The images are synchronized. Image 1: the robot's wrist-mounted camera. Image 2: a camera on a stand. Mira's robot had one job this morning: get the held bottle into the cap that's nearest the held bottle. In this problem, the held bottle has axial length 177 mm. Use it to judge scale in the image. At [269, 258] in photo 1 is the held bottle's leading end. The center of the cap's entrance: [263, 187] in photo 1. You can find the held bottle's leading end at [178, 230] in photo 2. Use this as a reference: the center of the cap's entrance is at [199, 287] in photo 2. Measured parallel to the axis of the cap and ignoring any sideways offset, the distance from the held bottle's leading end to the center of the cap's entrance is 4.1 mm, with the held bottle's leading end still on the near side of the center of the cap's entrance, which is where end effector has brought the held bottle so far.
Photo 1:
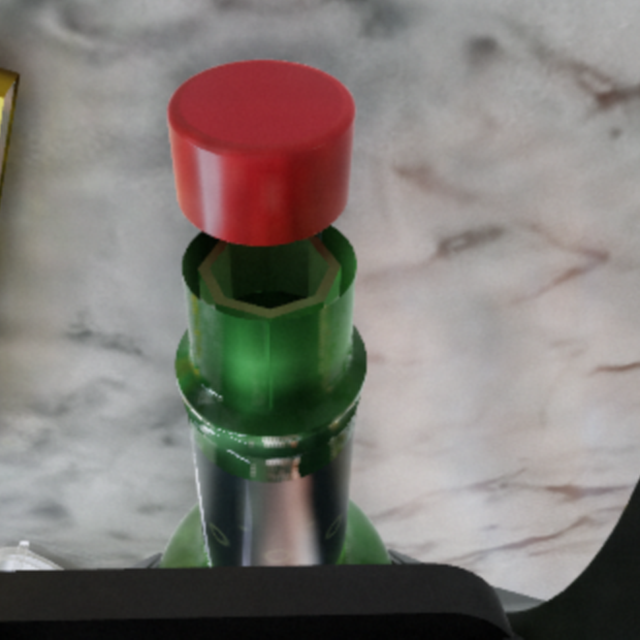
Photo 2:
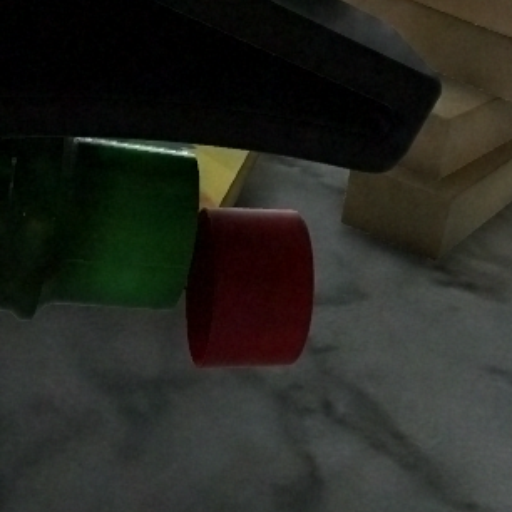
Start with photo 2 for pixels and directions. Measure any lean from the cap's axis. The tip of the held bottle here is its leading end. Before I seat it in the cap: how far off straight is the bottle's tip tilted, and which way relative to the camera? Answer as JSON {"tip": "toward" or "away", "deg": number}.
{"tip": "away", "deg": 2.9}
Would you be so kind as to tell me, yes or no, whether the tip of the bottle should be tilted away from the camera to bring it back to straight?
No
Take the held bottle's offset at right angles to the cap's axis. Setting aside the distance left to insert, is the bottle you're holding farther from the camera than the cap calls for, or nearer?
Nearer
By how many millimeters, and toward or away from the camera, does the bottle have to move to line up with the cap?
5.3 mm away from the camera.
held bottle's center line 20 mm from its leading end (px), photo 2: [20, 214]
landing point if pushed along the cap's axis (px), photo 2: [208, 231]
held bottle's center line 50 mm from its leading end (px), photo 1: [274, 491]
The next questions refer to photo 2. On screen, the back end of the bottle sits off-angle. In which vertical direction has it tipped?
Up
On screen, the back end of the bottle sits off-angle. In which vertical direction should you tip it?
Down
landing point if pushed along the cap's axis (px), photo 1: [269, 235]
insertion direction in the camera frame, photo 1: [0.00, -0.80, -0.60]
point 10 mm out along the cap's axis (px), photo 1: [264, 242]
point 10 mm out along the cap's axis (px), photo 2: [126, 287]
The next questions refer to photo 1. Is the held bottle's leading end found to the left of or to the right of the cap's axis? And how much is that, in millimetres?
right, 0.6 mm
